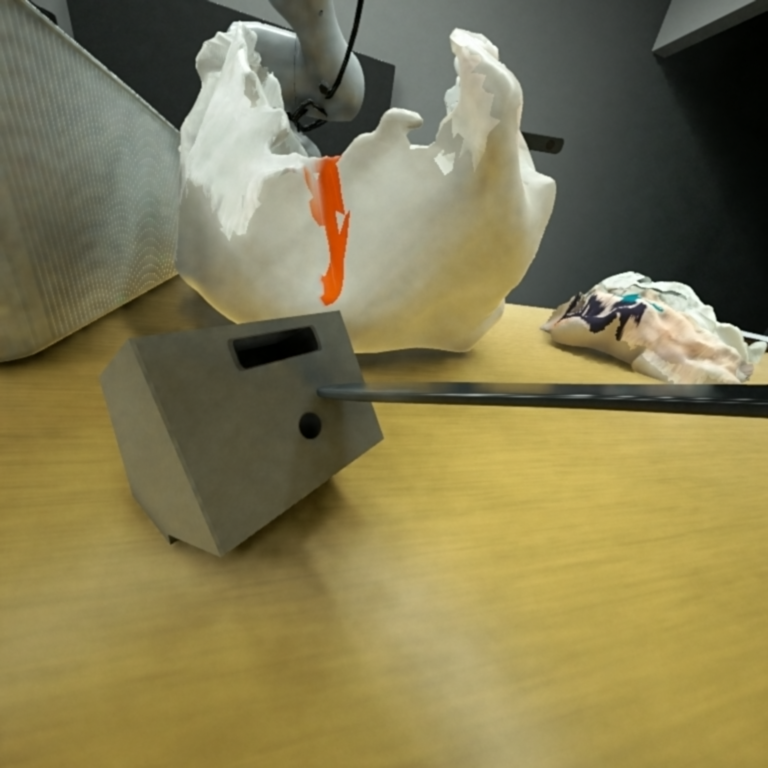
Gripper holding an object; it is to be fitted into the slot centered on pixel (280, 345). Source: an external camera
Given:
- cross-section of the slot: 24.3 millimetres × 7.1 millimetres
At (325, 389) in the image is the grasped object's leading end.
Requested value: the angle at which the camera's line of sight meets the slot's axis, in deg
36 degrees
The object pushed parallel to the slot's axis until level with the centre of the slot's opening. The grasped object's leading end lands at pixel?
(323, 389)
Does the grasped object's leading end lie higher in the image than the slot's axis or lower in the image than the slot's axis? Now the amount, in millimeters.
lower, 15.4 mm
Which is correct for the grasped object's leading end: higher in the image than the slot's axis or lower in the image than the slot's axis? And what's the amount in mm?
lower, 15.4 mm
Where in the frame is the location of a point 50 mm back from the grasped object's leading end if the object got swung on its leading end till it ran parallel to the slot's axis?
(497, 341)
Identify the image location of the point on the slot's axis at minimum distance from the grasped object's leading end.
(281, 344)
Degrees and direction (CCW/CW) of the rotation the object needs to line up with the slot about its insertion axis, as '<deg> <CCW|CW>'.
9 CCW
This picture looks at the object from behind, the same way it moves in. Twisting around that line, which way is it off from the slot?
Clockwise.
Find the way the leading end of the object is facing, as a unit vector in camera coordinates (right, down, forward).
[-0.78, 0.00, 0.62]
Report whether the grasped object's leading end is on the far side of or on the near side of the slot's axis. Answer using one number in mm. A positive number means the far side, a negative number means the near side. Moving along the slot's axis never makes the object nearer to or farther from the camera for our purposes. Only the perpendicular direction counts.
7.8
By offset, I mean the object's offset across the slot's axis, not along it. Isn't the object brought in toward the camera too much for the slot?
No
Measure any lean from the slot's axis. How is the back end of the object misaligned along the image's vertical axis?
Tilted down
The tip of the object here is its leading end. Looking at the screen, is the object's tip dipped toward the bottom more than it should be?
No
